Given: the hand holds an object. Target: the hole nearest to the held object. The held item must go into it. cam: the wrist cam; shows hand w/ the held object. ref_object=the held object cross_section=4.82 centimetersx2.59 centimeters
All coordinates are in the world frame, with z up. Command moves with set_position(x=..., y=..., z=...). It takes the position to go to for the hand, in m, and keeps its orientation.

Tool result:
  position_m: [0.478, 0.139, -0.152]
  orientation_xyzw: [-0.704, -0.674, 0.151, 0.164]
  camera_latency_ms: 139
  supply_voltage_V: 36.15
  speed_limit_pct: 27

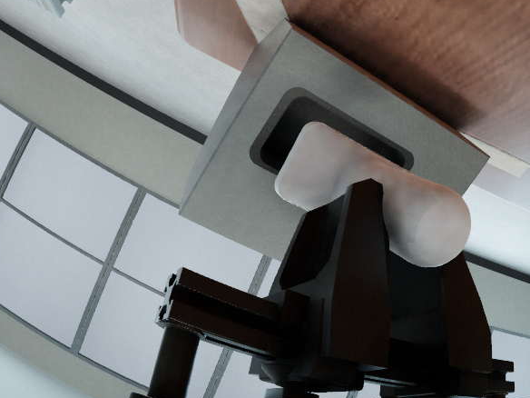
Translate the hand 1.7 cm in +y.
set_position(x=0.478, y=0.156, z=-0.152)
